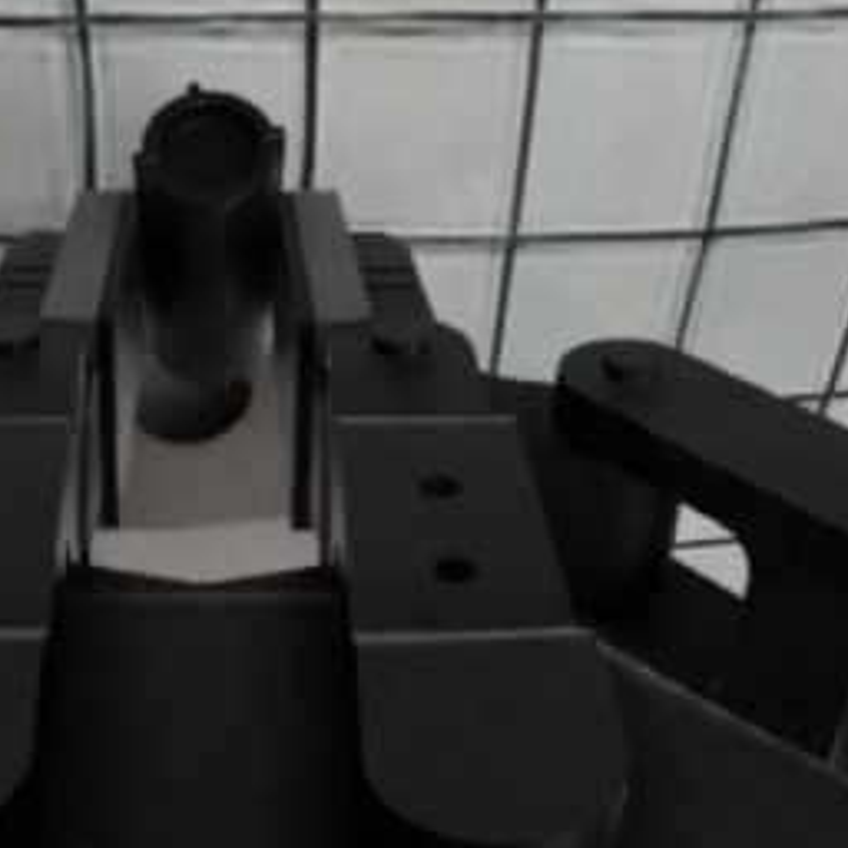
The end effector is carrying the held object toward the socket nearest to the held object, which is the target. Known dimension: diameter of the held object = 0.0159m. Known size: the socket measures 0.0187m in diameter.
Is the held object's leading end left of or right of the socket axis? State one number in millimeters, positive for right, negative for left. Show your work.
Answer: Leading end at (209, 327), socket at (186, 381)
Gap along the axis ≈ 21.9 mm
Pushed straight in, it lands at (219, 393)
Its miss has a component of 30.3 px right
Scale that way ≈ 7.28 px/mm
Offset = 30.3 / 7.28 = 4.2 mm
So: 4.2

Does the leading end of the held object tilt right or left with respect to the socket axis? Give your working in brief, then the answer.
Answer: Leading end at (209, 327)
30 mm back along its center line: (209, 205)
If it were straight, that would be at (191, 209)
The difference has a component of 18.9 px right
At about 9.45 px/mm, that's 18.9 / 9.45 = 2.0 mm
Its back end leans asin(2.0 / 30) = 4° that way, so its leading end points left
So: Left

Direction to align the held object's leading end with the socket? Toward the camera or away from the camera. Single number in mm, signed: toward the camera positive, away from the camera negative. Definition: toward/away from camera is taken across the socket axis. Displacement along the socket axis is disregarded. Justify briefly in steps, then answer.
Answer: Leading end at (209, 327), socket at (186, 381)
Gap along the axis ≈ 21.9 mm
Pushed straight in, it lands at (219, 393)
Its miss has a component of 17.6 px toward the camera
Scale that way ≈ 6.59 px/mm
Offset = 17.6 / 6.59 = 2.7 mm
So: -2.7

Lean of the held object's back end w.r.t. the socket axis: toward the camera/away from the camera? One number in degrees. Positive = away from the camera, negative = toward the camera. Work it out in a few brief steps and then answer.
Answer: Leading end at (209, 327)
30 mm back along its center line: (209, 205)
If it were straight, that would be at (191, 209)
The difference has a component of 1.2 px away from the camera
At about 8.13 px/mm, that's 1.2 / 8.13 = 0.1 mm
Its back end leans asin(0.1 / 30) = 0° that way
So: 0
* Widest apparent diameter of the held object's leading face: 129 px
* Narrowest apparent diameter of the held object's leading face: 113 px
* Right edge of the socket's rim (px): (253, 369)
